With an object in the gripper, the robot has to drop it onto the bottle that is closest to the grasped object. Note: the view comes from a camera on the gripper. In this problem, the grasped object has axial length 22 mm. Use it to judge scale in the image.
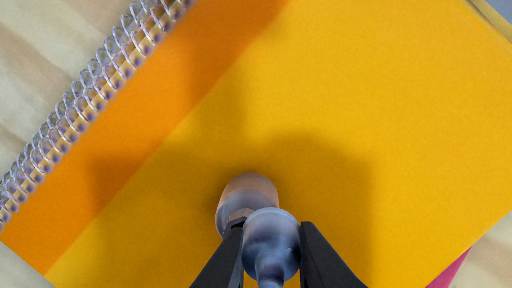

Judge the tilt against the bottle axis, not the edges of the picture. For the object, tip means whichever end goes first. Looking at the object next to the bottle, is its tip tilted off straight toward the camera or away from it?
Its tip is tilted off toward the camera.
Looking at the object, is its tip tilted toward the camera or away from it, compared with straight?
toward
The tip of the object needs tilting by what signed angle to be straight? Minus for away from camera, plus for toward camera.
-12°
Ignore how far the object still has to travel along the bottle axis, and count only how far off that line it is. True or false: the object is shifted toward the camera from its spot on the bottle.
True
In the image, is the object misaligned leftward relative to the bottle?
No
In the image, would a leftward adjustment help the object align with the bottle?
Yes
